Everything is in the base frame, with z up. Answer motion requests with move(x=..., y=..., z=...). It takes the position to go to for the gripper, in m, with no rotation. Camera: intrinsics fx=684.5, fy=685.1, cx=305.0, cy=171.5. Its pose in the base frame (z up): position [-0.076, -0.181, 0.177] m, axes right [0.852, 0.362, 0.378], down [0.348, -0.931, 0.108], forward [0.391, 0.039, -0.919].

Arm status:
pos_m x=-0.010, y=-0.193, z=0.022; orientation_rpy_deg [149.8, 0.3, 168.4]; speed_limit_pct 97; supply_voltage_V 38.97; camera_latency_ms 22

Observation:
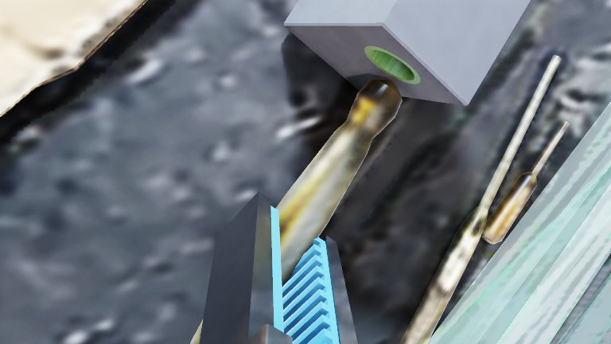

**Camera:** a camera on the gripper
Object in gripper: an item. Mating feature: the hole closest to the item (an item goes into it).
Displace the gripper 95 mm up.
move(x=-0.010, y=-0.193, z=0.117)
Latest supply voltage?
38.97 V
